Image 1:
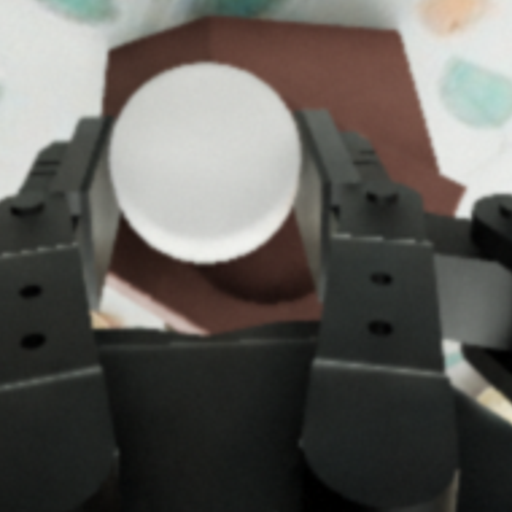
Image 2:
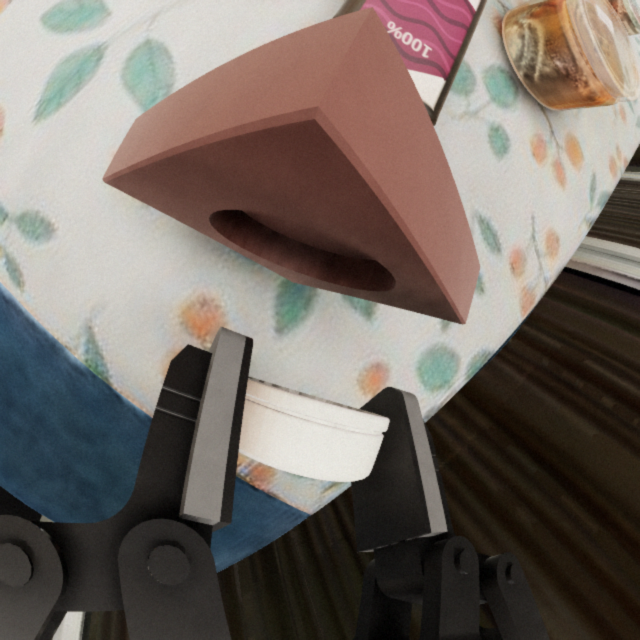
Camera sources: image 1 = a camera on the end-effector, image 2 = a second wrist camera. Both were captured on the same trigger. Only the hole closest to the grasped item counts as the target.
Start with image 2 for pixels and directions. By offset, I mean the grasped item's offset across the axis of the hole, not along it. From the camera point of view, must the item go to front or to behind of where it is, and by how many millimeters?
To front, 4 mm
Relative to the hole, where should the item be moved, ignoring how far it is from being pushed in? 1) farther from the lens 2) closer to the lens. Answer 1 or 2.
2
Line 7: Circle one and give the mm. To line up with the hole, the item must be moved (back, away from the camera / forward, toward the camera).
Forward, toward the camera, 4 mm
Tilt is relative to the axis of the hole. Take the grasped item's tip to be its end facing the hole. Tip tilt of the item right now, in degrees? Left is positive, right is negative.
+2°
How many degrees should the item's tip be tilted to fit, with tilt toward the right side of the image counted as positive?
2°
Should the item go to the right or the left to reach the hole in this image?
The left
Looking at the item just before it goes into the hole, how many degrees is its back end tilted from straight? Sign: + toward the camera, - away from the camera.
+9°
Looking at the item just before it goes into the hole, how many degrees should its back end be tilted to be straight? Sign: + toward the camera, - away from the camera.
-9°
